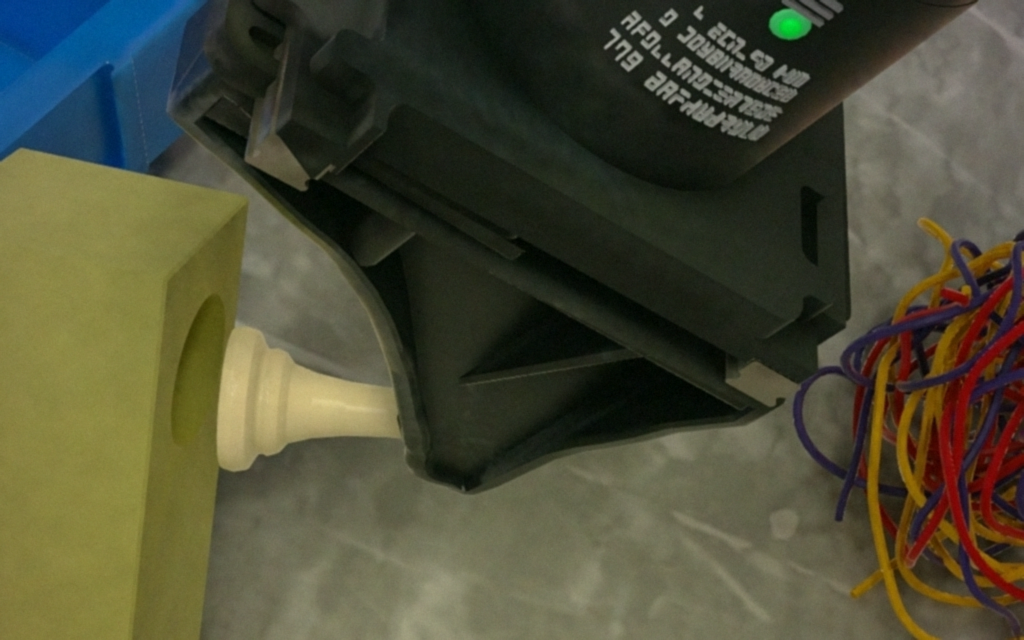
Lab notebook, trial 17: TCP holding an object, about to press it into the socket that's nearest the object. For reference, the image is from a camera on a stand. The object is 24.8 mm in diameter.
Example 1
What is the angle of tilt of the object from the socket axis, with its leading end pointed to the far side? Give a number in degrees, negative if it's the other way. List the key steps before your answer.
Leading end at (227, 397)
20 mm back along its center line: (343, 408)
If it were straight, that would be at (339, 423)
The difference has a component of 2.7 px to the far side
At about 1.13 px/mm, that's 2.7 / 1.13 = 2.4 mm
Its rear end leans asin(2.4 / 20) = 7° that way, so its leading end points to the near side
Answer: -7
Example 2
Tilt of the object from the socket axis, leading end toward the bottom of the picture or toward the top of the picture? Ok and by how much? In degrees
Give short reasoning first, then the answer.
Leading end at (227, 397)
20 mm back along its center line: (343, 408)
If it were straight, that would be at (339, 423)
The difference has a component of 15.5 px toward the top of the picture
At about 5.88 px/mm, that's 15.5 / 5.88 = 2.6 mm
Its rear end leans asin(2.6 / 20) = 7° that way, so its leading end points toward the bottom of the picture
Answer: Down, 7 degrees
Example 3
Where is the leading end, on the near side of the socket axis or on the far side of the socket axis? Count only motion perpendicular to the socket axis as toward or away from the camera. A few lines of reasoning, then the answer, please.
Leading end at (227, 397), socket at (198, 371)
Gap along the axis ≈ 6.3 mm
Pushed straight in, it lands at (192, 389)
Its miss has a component of 2.2 px to the near side
Scale that way ≈ 1.5 px/mm
Offset = 2.2 / 1.5 = 1.5 mm
Answer: Near side
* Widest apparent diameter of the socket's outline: 159 px
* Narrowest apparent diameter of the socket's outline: 41 px
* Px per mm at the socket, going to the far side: 1.5
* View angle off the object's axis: 83 degrees
